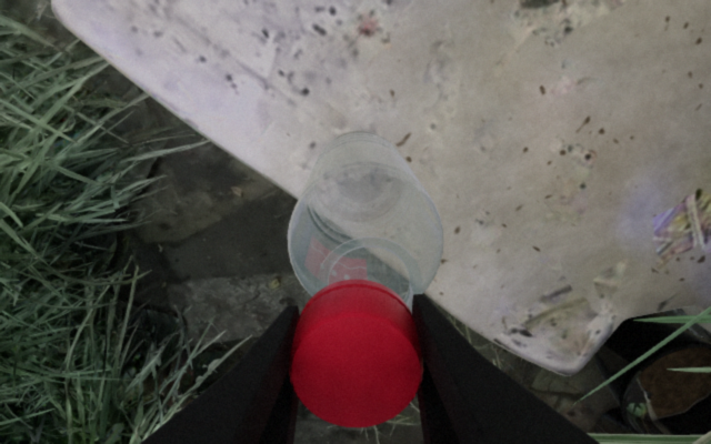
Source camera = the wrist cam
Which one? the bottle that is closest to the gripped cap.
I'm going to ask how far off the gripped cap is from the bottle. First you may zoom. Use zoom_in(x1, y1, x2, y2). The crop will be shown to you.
zoom_in(260, 210, 450, 400)
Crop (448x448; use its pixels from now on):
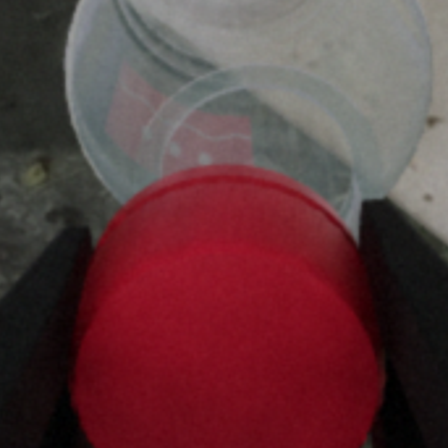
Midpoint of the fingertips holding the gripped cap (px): (225, 252)
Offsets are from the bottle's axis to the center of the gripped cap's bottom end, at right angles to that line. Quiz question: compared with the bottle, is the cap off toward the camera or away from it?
Away from it
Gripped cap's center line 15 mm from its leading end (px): (226, 372)
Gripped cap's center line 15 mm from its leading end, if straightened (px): (228, 376)
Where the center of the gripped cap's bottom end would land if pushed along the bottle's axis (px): (226, 275)
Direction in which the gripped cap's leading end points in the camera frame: [0.01, -0.28, 0.96]
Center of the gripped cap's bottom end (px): (227, 291)
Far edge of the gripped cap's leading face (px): (234, 410)
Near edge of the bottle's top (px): (259, 147)
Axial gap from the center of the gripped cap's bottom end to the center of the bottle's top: 3.5 mm
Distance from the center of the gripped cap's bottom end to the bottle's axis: 5.7 mm
